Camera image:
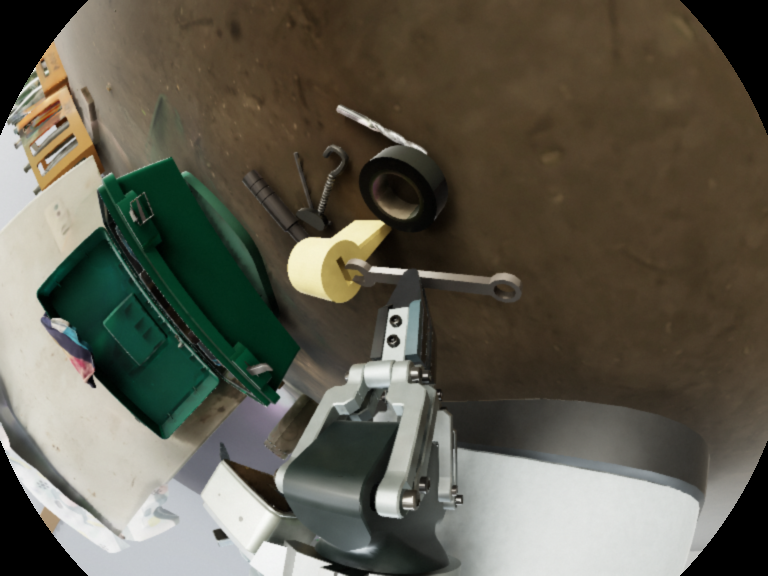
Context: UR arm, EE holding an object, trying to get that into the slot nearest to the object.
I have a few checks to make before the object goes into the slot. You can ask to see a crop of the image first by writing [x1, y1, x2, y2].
[310, 180, 460, 330]
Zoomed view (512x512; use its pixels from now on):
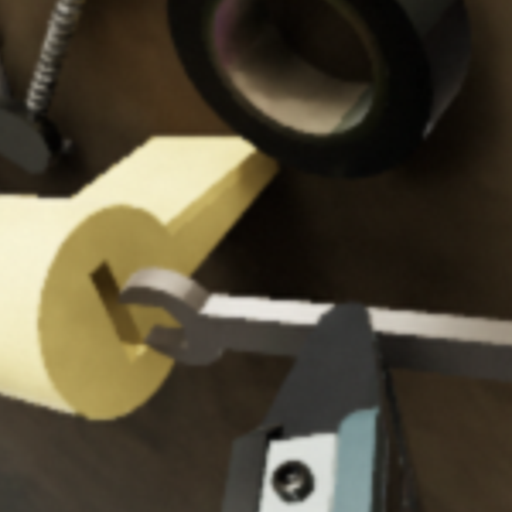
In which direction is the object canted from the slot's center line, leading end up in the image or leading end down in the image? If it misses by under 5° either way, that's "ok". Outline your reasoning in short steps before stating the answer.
Leading end at [136, 314]
50 mm back along its center line: [365, 336]
If it were straight, that would be at [360, 353]
The difference has a component of 17.0 px up in the image
At about 6.12 px/mm, that's 17.0 / 6.12 = 2.8 mm
Its rear end leans asin(2.8 / 50) = 3° that way, so its leading end points down in the image
Answer: ok
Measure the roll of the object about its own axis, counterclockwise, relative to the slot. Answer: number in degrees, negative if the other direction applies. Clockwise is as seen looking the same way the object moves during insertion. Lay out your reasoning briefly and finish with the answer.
Across its leading end, its midline runs from [130, 322] to [141, 305]
Matched to the slot, that would run from [129, 321] to [142, 307]
So it's rolled about 8° counterclockwise
Answer: 8
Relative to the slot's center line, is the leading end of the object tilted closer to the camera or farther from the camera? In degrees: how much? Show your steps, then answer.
Leading end at [136, 314]
50 mm back along its center line: [365, 336]
If it were straight, that would be at [360, 353]
The difference has a component of 2.5 px farther from the camera
At about 2.97 px/mm, that's 2.5 / 2.97 = 0.8 mm
Its rear end leans asin(0.8 / 50) = 1° that way, so its leading end points closer to the camera
Answer: closer, 1°
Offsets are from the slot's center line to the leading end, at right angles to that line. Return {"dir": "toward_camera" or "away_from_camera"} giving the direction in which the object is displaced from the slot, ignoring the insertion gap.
{"dir": "toward_camera"}
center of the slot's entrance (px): [118, 312]
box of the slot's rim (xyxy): [89, 258, 145, 363]
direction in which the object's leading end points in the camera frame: [-0.82, -0.11, 0.56]
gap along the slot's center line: 6.6 mm
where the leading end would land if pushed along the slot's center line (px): [111, 310]
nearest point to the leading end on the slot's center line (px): [142, 316]
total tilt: 3°
